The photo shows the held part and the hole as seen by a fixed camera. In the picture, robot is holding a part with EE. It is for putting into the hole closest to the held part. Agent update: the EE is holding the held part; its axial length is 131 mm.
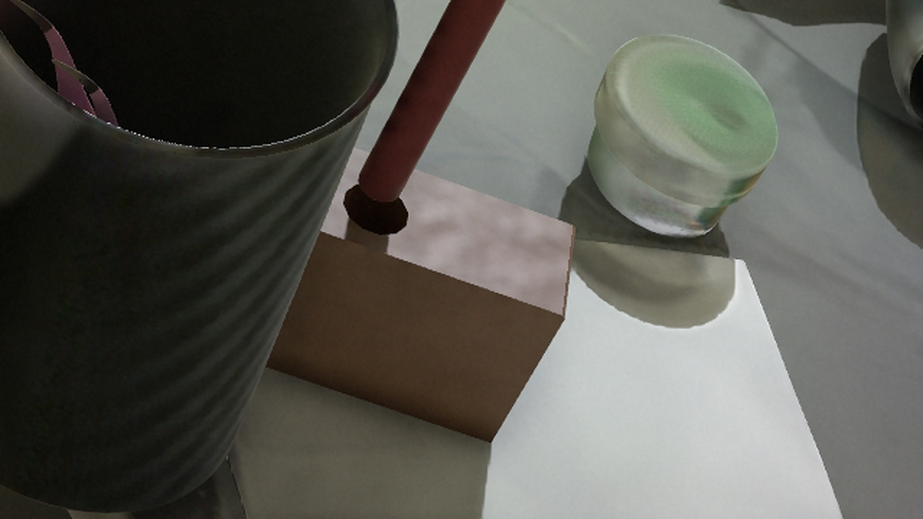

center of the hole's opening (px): [376, 208]
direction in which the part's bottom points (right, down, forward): [-0.37, 0.63, 0.68]
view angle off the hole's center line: 47°
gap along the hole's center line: 1 mm
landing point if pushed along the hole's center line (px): [375, 192]
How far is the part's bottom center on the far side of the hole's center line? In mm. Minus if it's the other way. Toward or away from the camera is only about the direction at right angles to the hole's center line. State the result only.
4
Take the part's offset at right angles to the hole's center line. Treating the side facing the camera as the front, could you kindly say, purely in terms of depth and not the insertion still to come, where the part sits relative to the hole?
Behind it
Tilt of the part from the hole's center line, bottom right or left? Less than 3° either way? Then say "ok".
ok
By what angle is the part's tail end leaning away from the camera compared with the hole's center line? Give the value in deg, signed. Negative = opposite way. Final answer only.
0
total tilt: 1°
